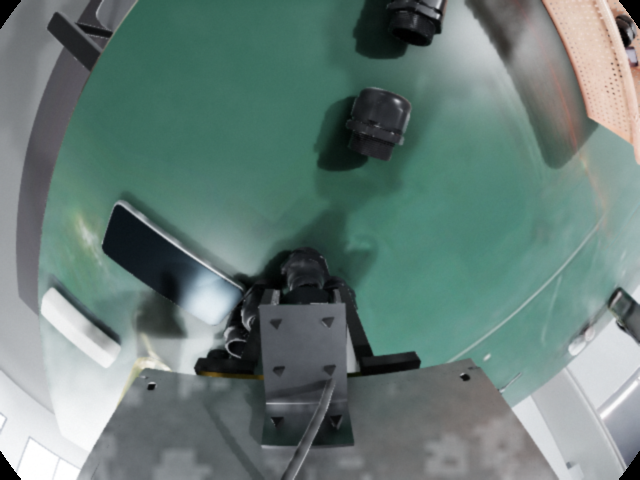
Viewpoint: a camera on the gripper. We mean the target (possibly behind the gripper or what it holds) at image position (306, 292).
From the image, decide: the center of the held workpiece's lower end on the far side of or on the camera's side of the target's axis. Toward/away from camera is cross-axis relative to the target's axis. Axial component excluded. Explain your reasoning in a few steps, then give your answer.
Leading end at (306, 304), target at (306, 292)
Gap along the axis ≈ 20.1 mm
Pushed straight on, it lands at (305, 287)
Its miss has a component of 5.2 px towards the camera
Scale that way ≈ 0.97 px/mm
Offset = 5.2 / 0.97 = 5.4 mm
Answer: camera's side
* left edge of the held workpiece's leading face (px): (280, 305)
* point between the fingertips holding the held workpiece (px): (306, 306)
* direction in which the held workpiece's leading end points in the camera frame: [-0.07, -0.57, 0.82]
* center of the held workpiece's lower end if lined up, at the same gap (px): (306, 309)
